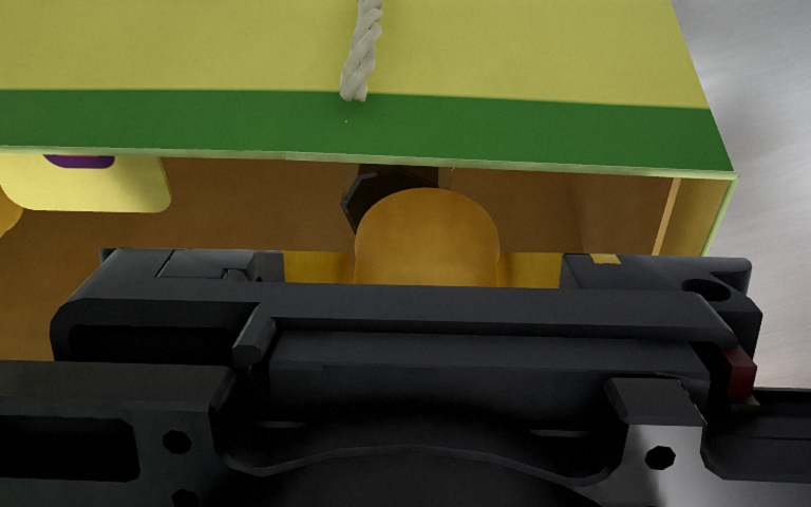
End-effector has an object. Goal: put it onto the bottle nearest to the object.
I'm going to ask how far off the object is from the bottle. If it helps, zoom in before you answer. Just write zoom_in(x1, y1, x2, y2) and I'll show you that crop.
zoom_in(280, 40, 620, 380)
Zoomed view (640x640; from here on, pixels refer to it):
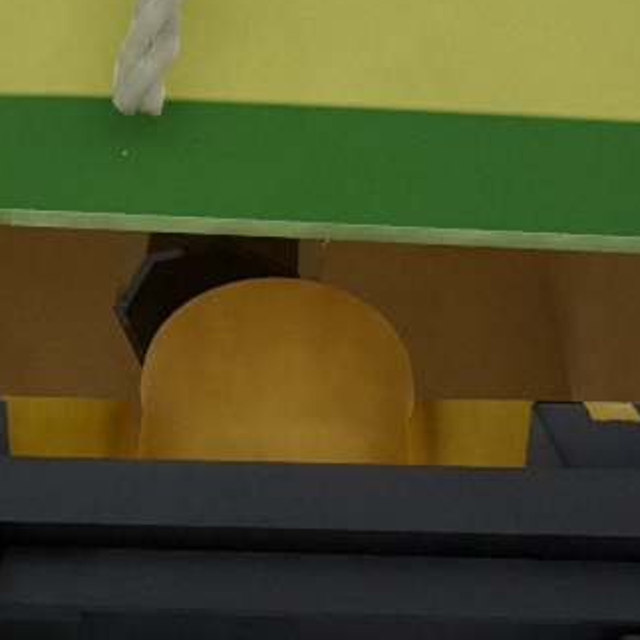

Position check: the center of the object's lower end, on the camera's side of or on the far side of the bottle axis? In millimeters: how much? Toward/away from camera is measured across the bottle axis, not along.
Camera's side, 5 mm

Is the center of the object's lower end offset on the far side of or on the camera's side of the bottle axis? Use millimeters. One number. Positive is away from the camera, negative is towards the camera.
-5

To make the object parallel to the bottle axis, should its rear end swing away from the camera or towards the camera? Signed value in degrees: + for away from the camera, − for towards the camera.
0.7

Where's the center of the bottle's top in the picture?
(216, 321)

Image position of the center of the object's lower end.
(277, 383)

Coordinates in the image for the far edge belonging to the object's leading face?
(266, 474)

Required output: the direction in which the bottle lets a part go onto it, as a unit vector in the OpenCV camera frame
[0.07, -0.69, 0.72]

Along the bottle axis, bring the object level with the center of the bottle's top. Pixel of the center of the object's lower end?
(282, 297)

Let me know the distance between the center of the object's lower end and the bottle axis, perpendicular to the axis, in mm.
10 mm
